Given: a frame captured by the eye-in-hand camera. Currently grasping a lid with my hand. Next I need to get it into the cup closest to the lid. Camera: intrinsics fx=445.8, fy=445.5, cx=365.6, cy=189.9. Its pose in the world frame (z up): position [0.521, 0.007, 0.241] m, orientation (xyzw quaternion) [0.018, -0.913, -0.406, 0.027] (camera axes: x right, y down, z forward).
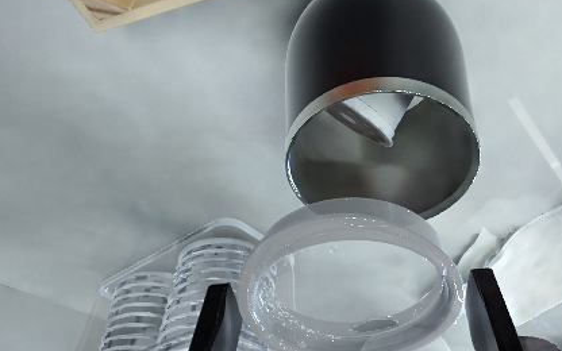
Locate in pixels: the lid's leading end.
(352, 268)

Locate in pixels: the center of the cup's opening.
(382, 170)

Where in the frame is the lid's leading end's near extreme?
(345, 196)

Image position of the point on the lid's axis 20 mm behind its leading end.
(353, 313)

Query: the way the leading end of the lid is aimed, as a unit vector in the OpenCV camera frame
[-0.04, -0.64, 0.77]

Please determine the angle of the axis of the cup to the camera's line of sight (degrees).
45.6°

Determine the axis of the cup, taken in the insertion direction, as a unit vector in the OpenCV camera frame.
[-0.03, -0.74, 0.67]

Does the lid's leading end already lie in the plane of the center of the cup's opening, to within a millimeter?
No

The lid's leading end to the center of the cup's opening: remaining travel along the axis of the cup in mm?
35.2 mm

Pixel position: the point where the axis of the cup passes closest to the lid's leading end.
(388, 242)

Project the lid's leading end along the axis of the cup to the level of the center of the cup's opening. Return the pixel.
(351, 198)

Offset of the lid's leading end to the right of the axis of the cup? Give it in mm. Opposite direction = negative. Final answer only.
-13.7

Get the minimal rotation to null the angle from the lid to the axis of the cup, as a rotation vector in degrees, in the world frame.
[-8, 0, 0]

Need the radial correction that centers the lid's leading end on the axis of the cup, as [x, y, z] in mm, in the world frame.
[-12.2, -17.3, 0.0]

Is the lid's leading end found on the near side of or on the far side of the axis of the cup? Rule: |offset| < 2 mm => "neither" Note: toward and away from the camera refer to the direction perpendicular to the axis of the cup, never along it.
Far side

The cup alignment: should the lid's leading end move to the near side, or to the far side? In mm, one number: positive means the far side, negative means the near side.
-16.1

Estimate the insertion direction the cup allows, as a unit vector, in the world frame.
[0.00, 0.00, -1.00]

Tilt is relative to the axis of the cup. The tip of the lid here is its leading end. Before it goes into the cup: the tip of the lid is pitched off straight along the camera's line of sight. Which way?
Away from the lens

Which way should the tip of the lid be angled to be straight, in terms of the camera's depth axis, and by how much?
Toward the camera, 8.3°

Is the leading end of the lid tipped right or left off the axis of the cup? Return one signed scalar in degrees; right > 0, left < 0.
-0.7

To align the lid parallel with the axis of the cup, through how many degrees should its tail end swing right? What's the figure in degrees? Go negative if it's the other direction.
-0.7

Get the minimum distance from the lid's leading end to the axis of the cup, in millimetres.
21.2 mm
